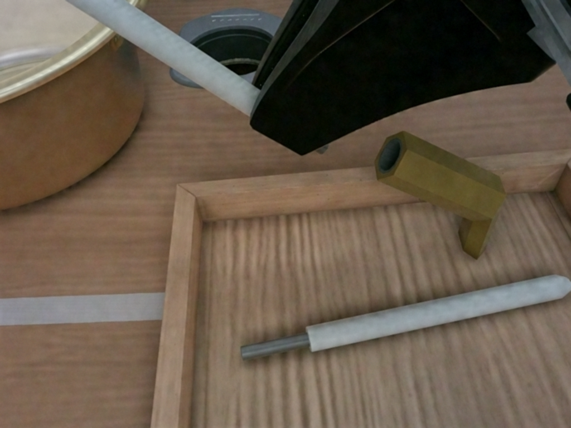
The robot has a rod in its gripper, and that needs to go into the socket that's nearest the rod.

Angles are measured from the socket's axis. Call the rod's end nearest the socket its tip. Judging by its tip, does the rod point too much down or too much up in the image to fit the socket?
down
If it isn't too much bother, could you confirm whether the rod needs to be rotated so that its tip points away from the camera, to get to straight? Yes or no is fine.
No
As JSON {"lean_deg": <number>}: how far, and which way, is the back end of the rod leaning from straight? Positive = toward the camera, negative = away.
{"lean_deg": 4.3}
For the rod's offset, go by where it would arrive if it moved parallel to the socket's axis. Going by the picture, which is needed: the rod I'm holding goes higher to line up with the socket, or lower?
higher
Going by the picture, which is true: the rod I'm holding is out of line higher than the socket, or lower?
lower
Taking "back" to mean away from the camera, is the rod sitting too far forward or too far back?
too far back
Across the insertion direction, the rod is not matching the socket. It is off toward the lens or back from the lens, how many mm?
Back from the lens, 8 mm.
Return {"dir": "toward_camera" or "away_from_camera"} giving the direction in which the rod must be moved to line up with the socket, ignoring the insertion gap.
{"dir": "toward_camera"}
